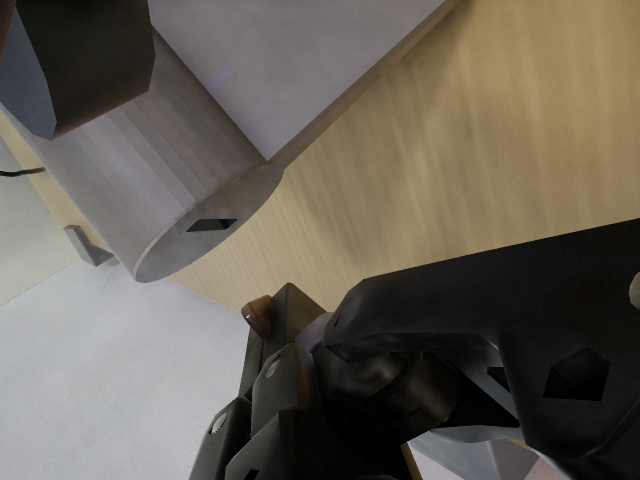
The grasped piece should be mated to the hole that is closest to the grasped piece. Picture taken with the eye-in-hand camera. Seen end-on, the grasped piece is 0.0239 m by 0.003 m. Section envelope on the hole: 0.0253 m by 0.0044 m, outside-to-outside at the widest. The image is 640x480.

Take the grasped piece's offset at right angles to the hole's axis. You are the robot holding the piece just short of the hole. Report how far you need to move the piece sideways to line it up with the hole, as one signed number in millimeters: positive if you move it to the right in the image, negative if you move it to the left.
+4.0 mm
